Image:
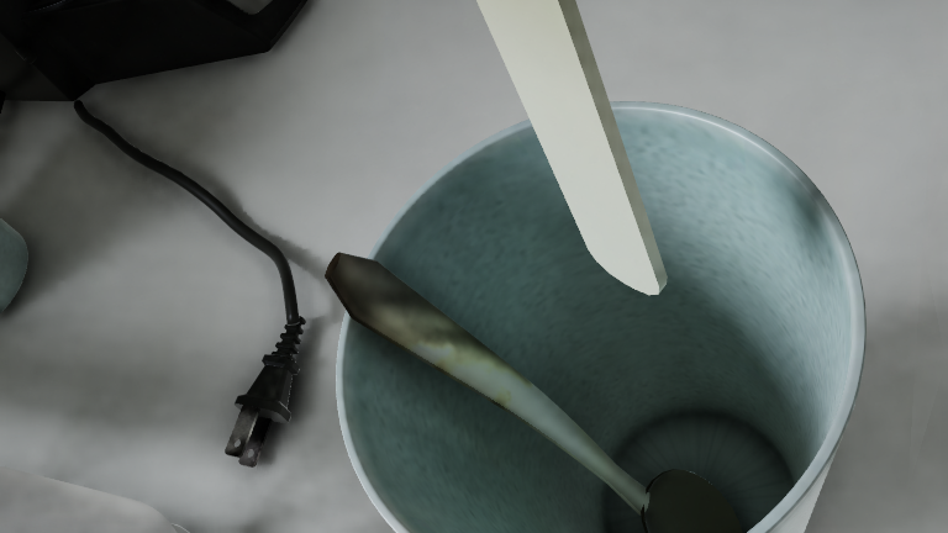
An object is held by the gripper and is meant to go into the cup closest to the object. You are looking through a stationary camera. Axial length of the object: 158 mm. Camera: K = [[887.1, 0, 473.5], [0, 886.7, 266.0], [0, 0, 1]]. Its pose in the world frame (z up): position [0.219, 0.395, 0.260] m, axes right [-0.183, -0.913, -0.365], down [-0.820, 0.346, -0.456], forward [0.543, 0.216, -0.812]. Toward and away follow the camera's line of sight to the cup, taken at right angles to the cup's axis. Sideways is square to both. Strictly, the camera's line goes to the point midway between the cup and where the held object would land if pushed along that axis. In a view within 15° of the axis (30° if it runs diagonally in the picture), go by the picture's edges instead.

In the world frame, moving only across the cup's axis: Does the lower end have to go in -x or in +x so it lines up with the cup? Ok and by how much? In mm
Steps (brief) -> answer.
Move right ≈ -11.8 mm, along [0.20, -0.98, 0.00]
Move away from the camera ≈ 0.5 mm, along [0.98, 0.20, 0.00]
x: -11.8 × 0.2 + 0.5 × 0.98 = -1.9 mm
Final answer: -x, 1.9 mm
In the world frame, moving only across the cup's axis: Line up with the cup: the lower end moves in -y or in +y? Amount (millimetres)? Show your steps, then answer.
Move right ≈ -11.8 mm, along [0.20, -0.98, 0.00]
Move away from the camera ≈ 0.5 mm, along [0.98, 0.20, 0.00]
y: -11.8 × -0.98 + 0.5 × 0.2 = 11.7 mm
Final answer: +y, 11.7 mm
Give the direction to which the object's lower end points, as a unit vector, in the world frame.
[-0.06, 0.04, -1.00]
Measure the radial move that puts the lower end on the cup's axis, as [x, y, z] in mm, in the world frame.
[-1.8, 11.7, 0.0]
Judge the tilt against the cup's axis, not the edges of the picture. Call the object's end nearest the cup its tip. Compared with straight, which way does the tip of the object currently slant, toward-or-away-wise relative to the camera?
Toward the camera
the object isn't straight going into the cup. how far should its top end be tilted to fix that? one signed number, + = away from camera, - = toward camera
-3°
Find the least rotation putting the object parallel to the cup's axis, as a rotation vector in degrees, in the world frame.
[-2, -3, 0]
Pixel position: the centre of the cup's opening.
(572, 320)
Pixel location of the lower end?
(634, 281)
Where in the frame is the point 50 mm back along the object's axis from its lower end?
(550, 68)
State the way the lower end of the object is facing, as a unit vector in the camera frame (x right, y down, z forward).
[0.34, 0.52, 0.79]
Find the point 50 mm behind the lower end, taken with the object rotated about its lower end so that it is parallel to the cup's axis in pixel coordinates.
(540, 92)
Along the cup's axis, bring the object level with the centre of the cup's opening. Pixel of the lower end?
(636, 287)
